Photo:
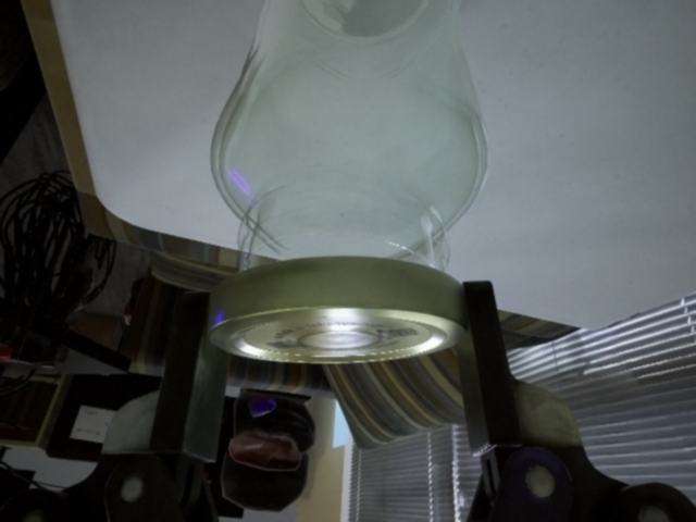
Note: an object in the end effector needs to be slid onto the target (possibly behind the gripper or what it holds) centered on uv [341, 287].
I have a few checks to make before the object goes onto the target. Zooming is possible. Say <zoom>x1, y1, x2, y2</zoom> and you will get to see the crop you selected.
<zoom>100, 132, 490, 522</zoom>
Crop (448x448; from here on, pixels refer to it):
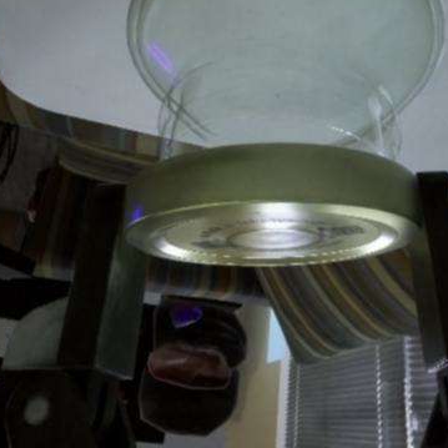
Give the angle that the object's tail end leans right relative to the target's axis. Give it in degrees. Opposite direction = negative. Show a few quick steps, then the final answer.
Leading end at (273, 197)
10 mm back along its center line: (274, 239)
If it were straight, that would be at (270, 237)
The difference has a component of 4.0 px right
At about 4.46 px/mm, that's 4.0 / 4.46 = 0.9 mm
Its tail end leans asin(0.9 / 10) = 5° that way, so its leading end points left
Final answer: 5
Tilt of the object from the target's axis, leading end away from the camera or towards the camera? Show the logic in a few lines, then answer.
If it were straight, the object would be seen about 66° from end-on
It's seen about 73° from end-on
Its tail end leans 73 - 66 = 7° away from the camera, so its leading end points towards the camera
Final answer: towards
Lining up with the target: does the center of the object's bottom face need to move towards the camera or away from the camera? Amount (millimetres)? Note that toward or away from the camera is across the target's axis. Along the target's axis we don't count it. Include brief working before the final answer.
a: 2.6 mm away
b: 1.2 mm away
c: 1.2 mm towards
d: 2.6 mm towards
Leading end at (273, 197), target at (276, 178)
Gap along the axis ≈ 6.2 mm
Pushed straight on, it lands at (275, 173)
Its miss has a component of 4.9 px towards the camera
Scale that way ≈ 1.87 px/mm
Offset = 4.9 / 1.87 = 2.6 mm
Final answer: a
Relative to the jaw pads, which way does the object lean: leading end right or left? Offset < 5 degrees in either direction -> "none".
none
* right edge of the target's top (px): (393, 187)
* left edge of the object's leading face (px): (130, 198)
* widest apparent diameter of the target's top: 236 px
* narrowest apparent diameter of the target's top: 108 px
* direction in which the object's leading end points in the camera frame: [-0.02, -0.92, 0.38]
